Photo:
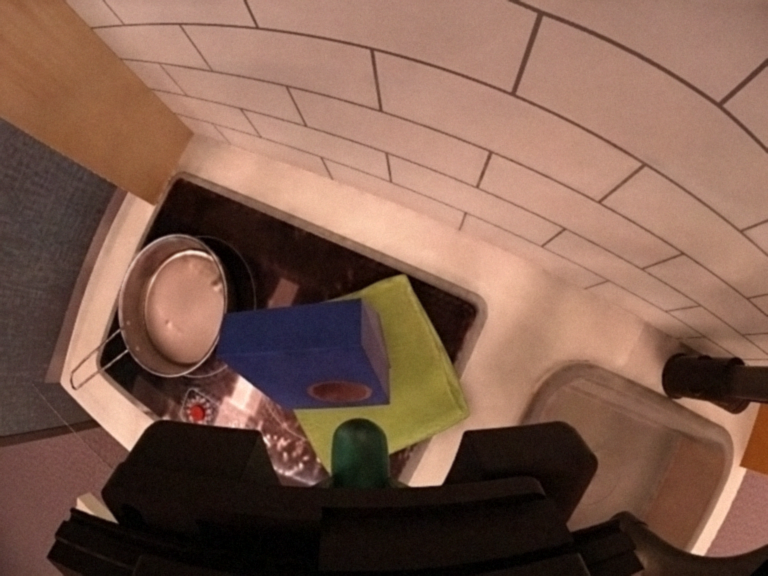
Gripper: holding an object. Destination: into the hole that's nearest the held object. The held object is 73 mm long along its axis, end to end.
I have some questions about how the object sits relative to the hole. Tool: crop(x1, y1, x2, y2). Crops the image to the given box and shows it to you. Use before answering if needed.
crop(260, 350, 420, 510)
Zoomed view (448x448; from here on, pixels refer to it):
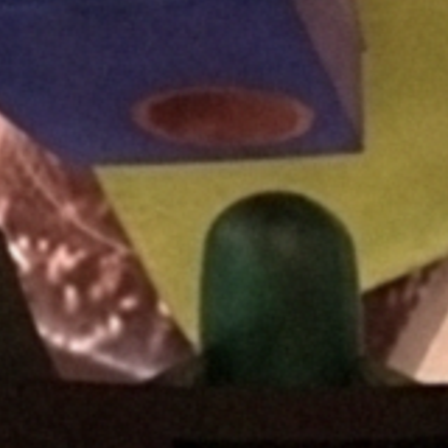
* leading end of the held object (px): (277, 192)
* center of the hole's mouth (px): (222, 119)
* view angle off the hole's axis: 71°
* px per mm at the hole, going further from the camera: 1.8
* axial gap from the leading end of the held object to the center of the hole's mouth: 14.3 mm
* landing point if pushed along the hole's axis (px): (277, 114)
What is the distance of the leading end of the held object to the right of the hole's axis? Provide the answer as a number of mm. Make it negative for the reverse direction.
9.5
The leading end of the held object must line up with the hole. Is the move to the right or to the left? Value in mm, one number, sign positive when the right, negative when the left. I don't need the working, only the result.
-9.5
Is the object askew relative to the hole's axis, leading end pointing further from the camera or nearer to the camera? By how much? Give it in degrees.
1° further
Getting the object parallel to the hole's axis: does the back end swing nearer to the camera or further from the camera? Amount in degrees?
1° further
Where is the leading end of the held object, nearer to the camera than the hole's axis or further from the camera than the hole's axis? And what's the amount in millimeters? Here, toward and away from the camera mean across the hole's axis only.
2.9 mm nearer
